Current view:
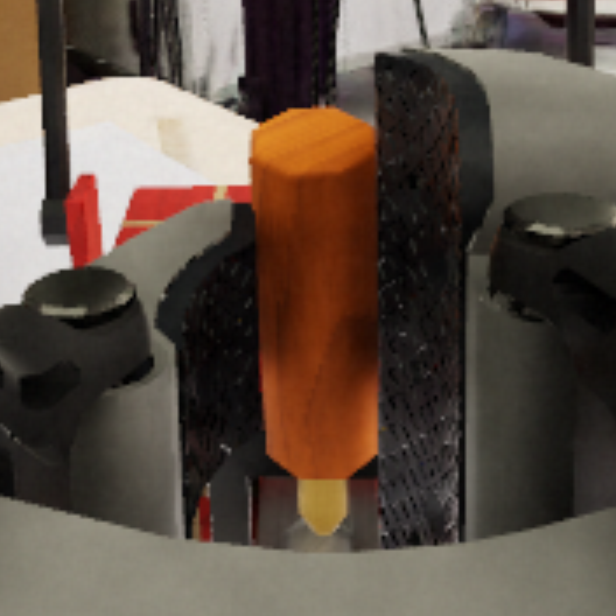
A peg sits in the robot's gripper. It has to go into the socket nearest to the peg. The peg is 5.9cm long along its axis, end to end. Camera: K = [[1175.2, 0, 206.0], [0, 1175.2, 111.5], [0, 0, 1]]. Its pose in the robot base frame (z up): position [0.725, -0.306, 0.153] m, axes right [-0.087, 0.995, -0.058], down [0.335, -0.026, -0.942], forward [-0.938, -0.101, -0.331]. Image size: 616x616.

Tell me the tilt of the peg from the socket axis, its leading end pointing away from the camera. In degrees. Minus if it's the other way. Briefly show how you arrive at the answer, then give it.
If it were straight, the peg would be seen about 51° from end-on
It's seen about 39° from end-on
Its top leans 51 - 39 = 12° closer to the camera, so its leading end points farther from the camera
So: 12
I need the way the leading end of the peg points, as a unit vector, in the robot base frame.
[-0.20, 0.00, -0.98]
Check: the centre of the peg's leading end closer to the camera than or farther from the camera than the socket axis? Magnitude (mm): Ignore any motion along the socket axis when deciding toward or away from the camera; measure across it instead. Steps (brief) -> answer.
Leading end at (323, 526), socket at (318, 541)
Gap along the axis ≈ 2.0 mm
Pushed straight in, it lands at (324, 539)
Its miss has a component of 2.8 px farther from the camera
Scale that way ≈ 5.3 px/mm
Offset = 2.8 / 5.3 = 0.5 mm
So: 0.5 mm farther
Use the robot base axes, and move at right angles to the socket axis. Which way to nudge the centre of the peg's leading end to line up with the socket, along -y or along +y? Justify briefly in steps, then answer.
Move right ≈ -0.8 mm, along [-0.02, 1.00, 0.00]
Move farther from the camera ≈ -0.5 mm, along [-1.00, -0.02, 0.00]
y: -0.8 × 1.0 + -0.5 × -0.02 = -0.8 mm
So: -y
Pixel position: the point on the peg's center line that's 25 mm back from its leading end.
(319, 382)
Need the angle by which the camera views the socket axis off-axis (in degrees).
50
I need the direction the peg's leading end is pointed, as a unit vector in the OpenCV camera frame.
[0.07, 0.85, 0.51]
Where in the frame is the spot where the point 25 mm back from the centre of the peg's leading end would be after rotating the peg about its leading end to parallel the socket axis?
(318, 355)
